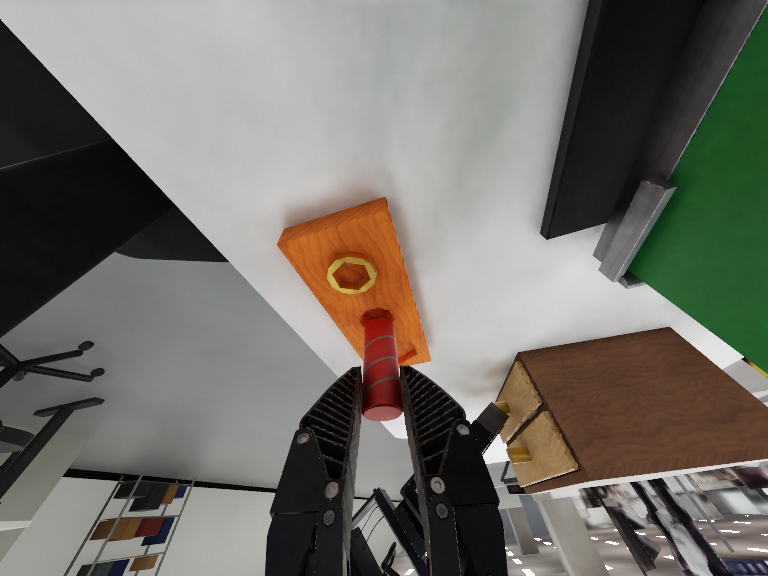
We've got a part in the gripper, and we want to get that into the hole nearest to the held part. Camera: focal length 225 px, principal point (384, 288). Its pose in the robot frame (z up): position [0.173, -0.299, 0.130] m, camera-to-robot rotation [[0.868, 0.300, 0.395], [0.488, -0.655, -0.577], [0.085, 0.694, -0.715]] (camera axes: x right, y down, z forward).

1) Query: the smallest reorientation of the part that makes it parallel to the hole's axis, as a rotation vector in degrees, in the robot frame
[2, 4, 0]
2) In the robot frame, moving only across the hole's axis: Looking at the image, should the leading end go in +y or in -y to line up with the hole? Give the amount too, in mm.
2 mm +y
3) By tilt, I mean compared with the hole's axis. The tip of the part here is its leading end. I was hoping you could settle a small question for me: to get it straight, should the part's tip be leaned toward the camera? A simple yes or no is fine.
Yes
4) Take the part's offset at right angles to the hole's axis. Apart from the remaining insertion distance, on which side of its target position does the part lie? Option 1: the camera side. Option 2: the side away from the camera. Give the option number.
2
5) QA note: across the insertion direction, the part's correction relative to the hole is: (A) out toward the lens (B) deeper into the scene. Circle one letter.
A
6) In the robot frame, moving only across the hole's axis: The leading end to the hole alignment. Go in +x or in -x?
-x
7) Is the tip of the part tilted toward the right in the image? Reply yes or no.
yes
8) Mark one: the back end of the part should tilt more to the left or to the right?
right
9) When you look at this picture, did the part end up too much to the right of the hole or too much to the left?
right
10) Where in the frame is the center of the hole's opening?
(376, 319)
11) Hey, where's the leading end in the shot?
(379, 327)
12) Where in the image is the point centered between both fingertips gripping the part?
(381, 382)
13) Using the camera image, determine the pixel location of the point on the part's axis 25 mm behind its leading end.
(380, 355)
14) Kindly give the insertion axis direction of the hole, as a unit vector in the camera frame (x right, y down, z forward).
[-0.09, -0.69, 0.72]
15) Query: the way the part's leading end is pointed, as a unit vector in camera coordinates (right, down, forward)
[-0.05, -0.65, 0.76]
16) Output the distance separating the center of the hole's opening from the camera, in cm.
18.2 cm
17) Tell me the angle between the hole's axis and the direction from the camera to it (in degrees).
52
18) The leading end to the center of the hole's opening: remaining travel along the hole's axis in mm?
6 mm
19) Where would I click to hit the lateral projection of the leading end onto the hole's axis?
(377, 325)
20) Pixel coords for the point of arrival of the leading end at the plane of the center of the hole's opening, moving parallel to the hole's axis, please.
(378, 322)
